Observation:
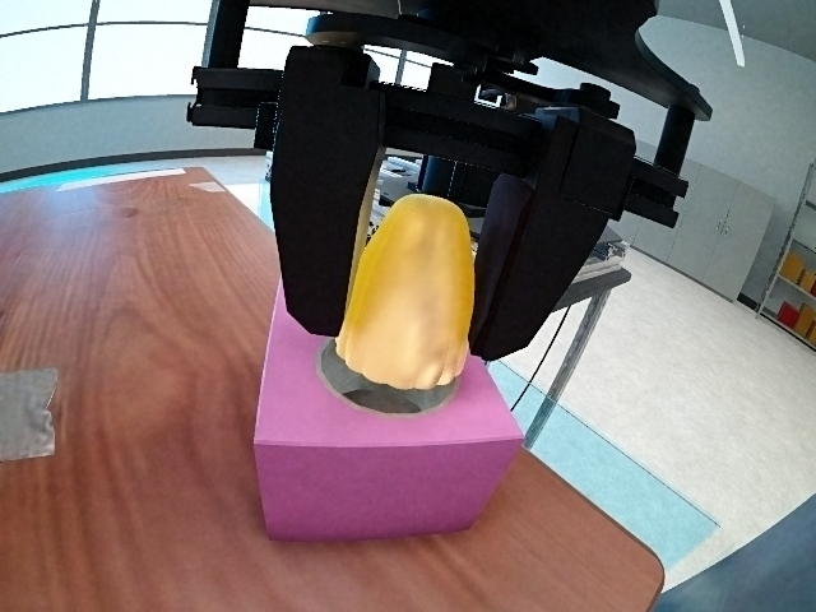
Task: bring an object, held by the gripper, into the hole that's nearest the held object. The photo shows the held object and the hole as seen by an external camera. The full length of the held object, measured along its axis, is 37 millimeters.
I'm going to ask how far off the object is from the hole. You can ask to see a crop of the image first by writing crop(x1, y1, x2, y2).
crop(210, 90, 580, 460)
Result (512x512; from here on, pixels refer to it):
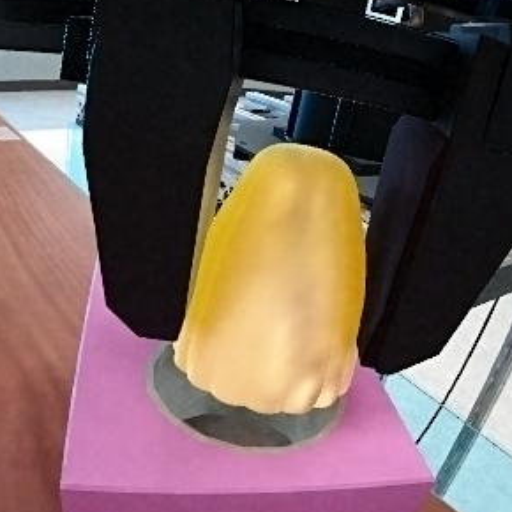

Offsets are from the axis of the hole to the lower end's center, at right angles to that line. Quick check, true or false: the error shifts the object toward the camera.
False

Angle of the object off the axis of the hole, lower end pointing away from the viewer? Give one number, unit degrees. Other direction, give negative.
-5

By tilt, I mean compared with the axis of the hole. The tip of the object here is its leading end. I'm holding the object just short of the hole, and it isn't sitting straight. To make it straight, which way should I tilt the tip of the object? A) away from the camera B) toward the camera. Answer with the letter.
A

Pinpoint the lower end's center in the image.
(263, 362)

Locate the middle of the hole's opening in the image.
(248, 379)

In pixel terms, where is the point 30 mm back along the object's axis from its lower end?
(300, 192)

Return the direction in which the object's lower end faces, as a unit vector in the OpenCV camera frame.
[-0.20, 0.90, 0.39]

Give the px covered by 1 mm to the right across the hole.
5.9

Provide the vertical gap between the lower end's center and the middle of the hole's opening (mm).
2.5 mm

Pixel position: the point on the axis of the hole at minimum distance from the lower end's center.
(251, 368)

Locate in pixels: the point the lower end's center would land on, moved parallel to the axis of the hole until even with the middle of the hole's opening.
(260, 374)

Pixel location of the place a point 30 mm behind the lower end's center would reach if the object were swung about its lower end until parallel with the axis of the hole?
(300, 197)
